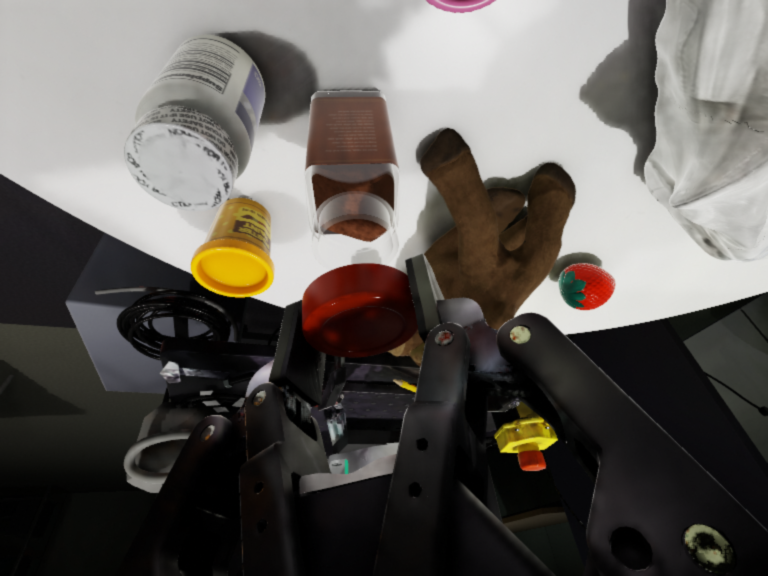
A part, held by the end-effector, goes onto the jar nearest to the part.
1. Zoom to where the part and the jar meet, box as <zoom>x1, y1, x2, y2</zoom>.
<zoom>290, 170, 470, 350</zoom>
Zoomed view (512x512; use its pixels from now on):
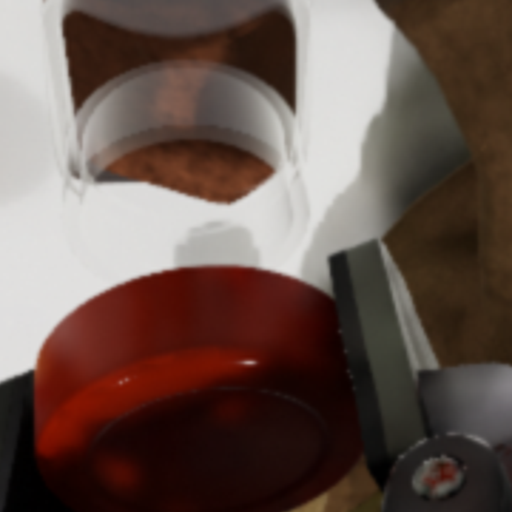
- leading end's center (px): (199, 371)
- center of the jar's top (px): (187, 221)
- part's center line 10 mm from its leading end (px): (207, 432)
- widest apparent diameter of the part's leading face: 324 px
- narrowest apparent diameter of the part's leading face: 190 px
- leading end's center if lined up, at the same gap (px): (196, 371)
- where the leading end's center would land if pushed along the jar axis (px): (190, 221)
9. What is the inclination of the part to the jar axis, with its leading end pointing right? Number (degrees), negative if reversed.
-3.2
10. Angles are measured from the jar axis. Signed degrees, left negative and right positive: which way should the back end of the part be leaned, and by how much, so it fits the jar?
-3.2°
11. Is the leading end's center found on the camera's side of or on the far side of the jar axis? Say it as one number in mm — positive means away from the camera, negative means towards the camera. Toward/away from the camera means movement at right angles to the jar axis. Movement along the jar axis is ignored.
-0.1
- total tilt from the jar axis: 3.3°
